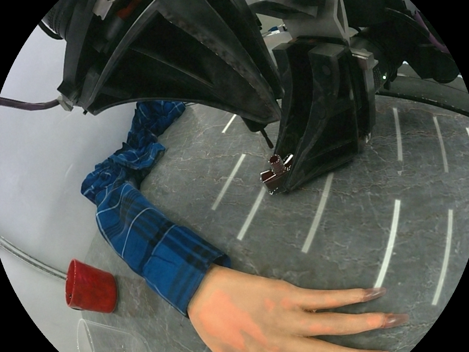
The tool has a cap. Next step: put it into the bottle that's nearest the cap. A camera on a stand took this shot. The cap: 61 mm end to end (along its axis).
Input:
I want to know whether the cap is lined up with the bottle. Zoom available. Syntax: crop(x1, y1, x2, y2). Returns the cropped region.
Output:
crop(220, 80, 320, 180)
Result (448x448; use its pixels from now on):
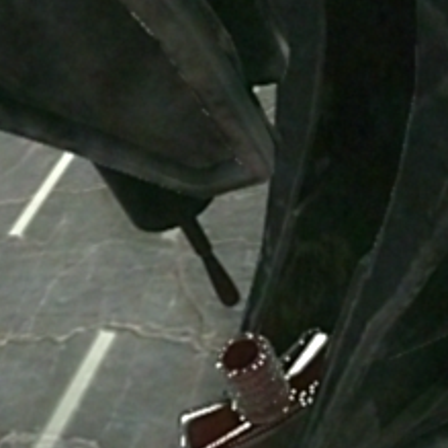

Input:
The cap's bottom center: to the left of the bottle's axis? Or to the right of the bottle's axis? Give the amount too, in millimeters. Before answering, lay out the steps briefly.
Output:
Bottom at [232, 301], bottle at [240, 354]
Gap along the axis ≈ 14.3 mm
Pushed straight in, it lands at [257, 350]
Its miss has a component of 16.9 px to the right
Scale that way ≈ 5.28 px/mm
Offset = 16.9 / 5.28 = 3.2 mm
So: Right, 3.2 mm

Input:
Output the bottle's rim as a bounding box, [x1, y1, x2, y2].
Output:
[222, 338, 258, 369]

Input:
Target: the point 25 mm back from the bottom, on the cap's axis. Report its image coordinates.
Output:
[172, 198]

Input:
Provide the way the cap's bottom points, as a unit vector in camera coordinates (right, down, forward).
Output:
[0.50, 0.51, 0.69]

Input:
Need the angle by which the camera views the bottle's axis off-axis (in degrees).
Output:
43 degrees

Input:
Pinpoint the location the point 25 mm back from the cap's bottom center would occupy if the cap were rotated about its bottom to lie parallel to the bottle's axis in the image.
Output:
[175, 196]
